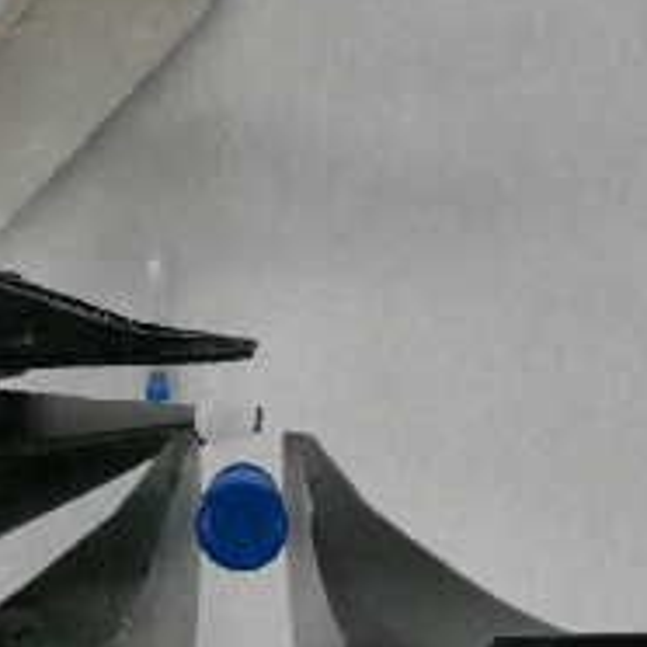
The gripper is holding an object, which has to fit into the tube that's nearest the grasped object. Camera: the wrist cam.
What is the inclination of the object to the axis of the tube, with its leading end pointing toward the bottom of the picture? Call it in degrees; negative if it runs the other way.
0
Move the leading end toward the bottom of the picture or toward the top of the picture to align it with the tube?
up
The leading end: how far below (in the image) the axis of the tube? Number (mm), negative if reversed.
+5.8
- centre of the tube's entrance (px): (225, 419)
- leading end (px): (243, 494)
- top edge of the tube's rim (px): (225, 390)
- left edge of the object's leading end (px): (208, 494)
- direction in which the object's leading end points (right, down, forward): [0.01, -0.07, 1.00]
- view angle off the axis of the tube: 11°
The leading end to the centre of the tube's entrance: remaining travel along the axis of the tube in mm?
Can't tell exactly when looking along the axis: roughly 23 to 42 mm. A side view would settle it.
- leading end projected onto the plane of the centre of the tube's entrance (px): (246, 448)
